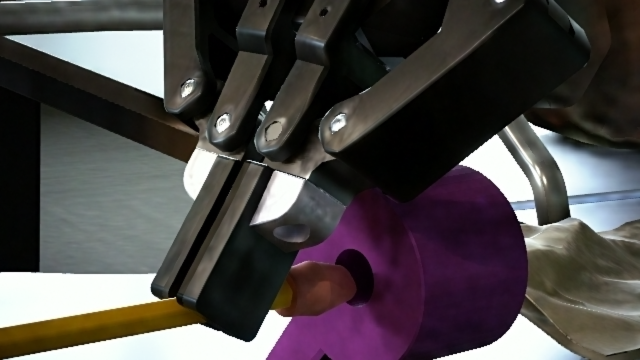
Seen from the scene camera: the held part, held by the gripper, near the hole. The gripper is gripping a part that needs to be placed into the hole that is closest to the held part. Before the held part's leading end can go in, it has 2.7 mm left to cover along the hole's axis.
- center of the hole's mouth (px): [353, 277]
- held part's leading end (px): [350, 281]
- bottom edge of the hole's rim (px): [359, 306]
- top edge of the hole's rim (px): [347, 248]
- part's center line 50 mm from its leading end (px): [192, 309]
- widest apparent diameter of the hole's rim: 59 px
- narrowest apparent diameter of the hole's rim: 39 px
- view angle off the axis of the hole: 48 deg
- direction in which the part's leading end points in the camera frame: [0.74, -0.10, 0.66]
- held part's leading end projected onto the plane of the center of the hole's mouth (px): [357, 280]
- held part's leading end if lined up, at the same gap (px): [345, 279]
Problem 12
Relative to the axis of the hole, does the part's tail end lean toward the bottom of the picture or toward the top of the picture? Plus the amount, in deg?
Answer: up, 1 deg
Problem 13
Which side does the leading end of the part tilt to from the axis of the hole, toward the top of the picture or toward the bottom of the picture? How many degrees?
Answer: down, 1 deg
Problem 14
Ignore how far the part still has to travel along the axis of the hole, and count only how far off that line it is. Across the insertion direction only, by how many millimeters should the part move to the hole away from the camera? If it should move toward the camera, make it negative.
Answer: +1.4 mm
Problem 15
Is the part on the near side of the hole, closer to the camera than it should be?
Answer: Yes
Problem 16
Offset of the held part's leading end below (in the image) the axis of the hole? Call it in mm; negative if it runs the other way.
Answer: 0.8
